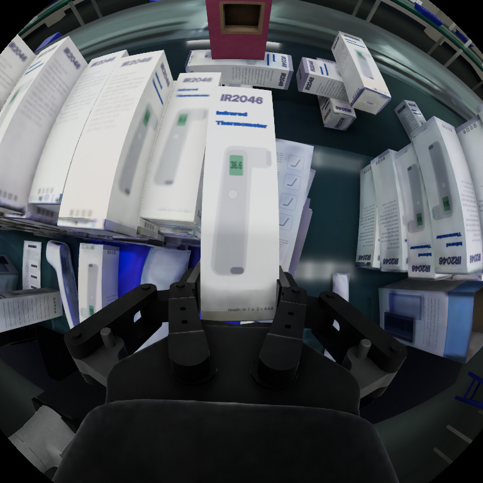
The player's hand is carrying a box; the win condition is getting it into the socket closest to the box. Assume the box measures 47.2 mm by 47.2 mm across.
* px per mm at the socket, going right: 0.8
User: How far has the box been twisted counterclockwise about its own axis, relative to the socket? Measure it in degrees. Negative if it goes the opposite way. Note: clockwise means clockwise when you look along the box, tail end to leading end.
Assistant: -6
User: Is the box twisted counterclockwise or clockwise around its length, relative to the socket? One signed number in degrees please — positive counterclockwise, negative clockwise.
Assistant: -6
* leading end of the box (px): [238, 104]
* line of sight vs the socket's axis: 24°
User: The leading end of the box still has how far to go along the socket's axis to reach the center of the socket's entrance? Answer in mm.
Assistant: Can't tell exactly from this far: about 151 to 185 mm. A closer look would settle it.
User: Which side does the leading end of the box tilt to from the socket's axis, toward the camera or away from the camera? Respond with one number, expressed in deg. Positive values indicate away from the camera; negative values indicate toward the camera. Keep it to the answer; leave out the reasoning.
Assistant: -1
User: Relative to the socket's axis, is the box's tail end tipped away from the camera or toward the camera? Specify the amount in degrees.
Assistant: away, 1°
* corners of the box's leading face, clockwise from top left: [212, 85], [271, 90], [260, 122], [212, 119]
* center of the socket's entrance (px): [241, 18]
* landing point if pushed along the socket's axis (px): [241, 23]
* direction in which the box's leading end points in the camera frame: [0.01, -1.00, 0.08]
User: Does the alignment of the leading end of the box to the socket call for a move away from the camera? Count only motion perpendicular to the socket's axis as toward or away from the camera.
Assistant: no
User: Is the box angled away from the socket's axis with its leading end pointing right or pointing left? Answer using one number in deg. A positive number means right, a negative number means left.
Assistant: -1
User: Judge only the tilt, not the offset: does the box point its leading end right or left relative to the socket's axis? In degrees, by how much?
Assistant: left, 1°
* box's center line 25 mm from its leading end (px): [238, 126]
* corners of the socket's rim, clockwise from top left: [222, 4], [261, 4], [258, 32], [224, 31]
